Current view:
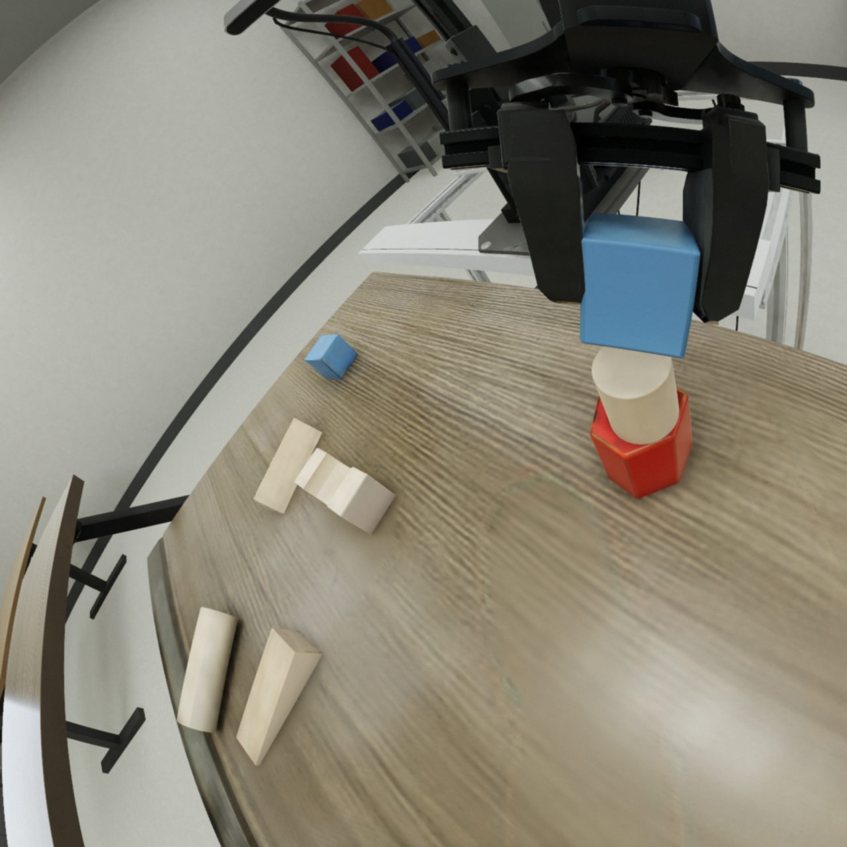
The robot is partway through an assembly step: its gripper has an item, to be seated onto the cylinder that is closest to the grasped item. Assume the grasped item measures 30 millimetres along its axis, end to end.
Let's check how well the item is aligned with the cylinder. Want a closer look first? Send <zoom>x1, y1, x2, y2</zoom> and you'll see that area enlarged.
<zoom>480, 160, 800, 480</zoom>
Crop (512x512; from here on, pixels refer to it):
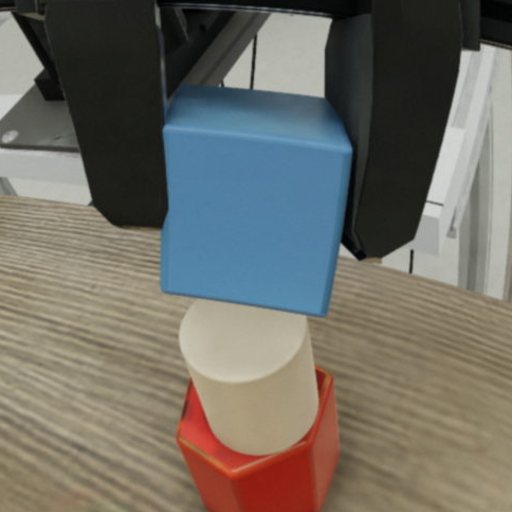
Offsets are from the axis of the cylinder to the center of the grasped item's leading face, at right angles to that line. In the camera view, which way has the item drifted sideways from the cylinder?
To the right
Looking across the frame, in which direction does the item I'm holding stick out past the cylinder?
To the right.
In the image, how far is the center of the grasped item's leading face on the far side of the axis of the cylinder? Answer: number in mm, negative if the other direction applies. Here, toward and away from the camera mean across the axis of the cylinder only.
-6
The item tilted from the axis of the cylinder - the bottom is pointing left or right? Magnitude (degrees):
20° left
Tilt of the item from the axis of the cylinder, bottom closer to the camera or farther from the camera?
Closer
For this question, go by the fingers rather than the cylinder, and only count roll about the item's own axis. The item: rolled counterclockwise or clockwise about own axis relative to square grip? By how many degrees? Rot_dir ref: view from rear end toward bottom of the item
6° clockwise
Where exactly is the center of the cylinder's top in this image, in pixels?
[241, 326]
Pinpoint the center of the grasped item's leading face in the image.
[246, 267]
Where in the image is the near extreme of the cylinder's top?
[254, 379]
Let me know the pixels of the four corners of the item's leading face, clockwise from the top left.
[178, 225], [320, 244], [327, 321], [158, 295]
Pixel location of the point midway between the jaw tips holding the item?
[251, 228]
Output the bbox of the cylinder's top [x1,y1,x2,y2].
[178, 276, 306, 381]
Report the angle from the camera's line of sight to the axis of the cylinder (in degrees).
42
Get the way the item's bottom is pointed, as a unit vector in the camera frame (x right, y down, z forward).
[0.18, 0.74, 0.64]
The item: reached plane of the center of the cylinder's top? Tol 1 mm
No
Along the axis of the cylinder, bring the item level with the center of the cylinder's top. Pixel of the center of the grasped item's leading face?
[266, 343]
